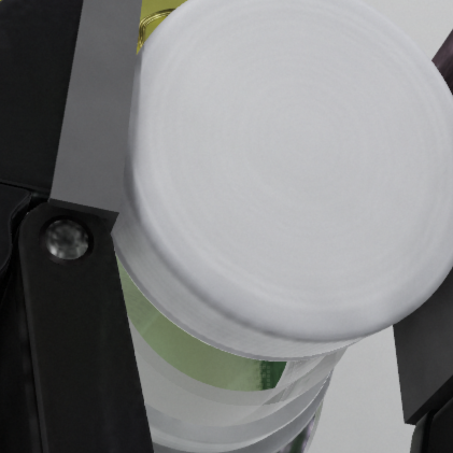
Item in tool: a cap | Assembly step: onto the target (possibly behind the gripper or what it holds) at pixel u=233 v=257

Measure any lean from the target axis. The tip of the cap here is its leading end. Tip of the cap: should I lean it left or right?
Left.
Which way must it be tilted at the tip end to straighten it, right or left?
left
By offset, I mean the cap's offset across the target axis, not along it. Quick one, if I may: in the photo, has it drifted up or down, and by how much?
Up, 2.4 mm
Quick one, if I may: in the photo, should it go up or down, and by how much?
Down, 2.4 mm
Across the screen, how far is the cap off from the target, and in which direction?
2.4 mm to the left
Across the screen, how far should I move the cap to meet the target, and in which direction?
2.4 mm to the right
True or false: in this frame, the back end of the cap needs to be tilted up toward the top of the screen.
True
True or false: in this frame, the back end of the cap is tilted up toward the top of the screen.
False
